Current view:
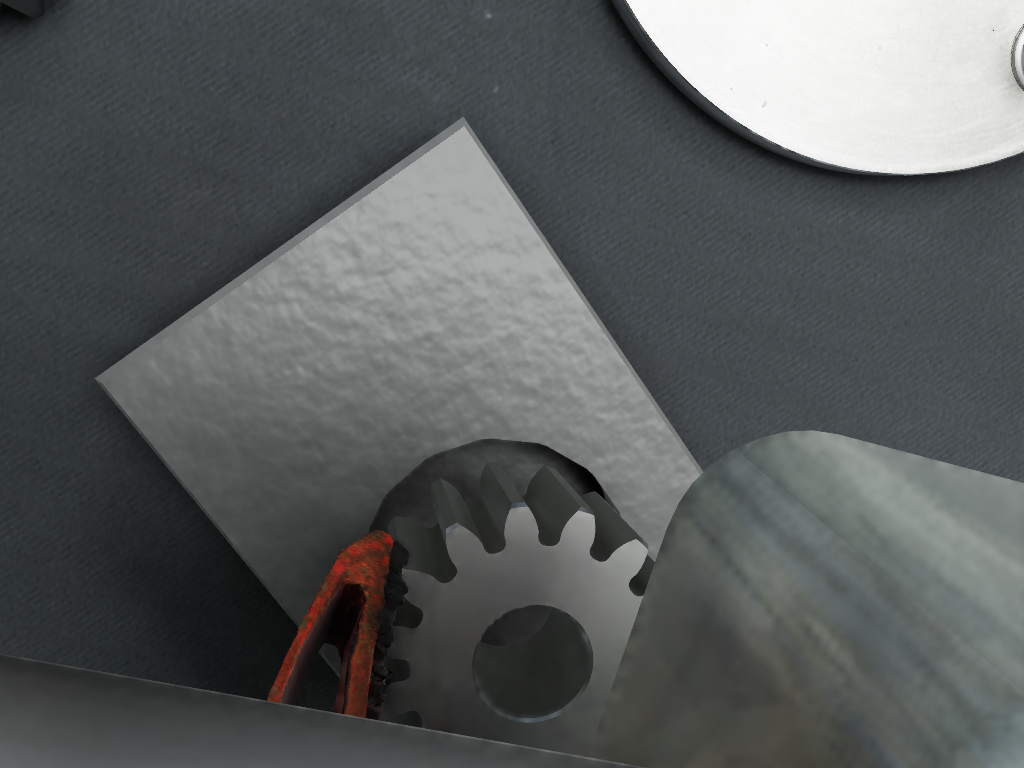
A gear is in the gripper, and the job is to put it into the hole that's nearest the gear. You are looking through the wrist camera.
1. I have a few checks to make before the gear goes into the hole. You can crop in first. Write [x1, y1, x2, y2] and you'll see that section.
[210, 188, 790, 768]
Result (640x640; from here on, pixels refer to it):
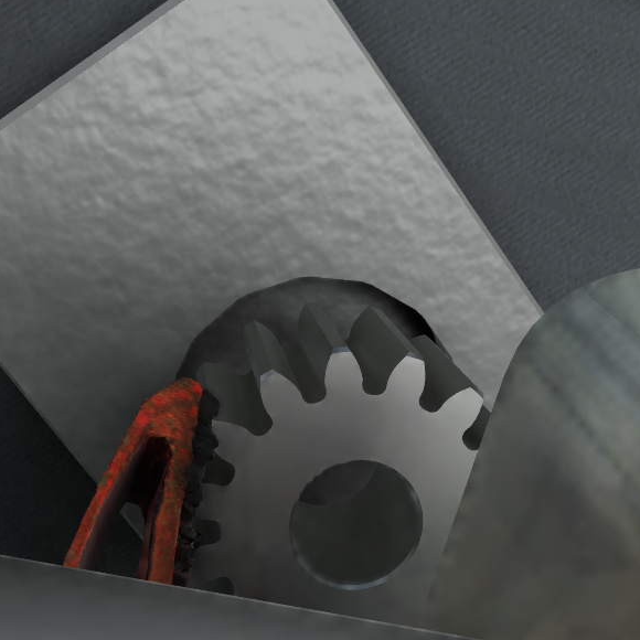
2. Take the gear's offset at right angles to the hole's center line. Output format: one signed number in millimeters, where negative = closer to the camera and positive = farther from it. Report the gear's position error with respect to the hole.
-3.0
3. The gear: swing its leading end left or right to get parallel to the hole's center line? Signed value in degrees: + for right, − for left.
3
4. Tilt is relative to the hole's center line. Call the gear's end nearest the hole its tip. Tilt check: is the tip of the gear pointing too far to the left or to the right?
left
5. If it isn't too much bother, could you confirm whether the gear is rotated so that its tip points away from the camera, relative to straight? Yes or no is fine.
Yes
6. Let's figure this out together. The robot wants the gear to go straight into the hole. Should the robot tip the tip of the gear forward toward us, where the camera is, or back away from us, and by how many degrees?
Forward toward us, 2 degrees.
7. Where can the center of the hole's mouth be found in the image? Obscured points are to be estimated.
(316, 422)
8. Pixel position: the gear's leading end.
(324, 451)
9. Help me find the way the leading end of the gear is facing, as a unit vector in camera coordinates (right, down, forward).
[-0.15, -0.14, 0.98]
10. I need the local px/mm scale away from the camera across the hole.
6.1
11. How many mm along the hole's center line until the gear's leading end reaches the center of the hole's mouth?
19.1 mm
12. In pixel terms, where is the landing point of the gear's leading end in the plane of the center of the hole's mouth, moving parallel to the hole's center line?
(311, 404)
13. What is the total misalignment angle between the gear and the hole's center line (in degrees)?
3
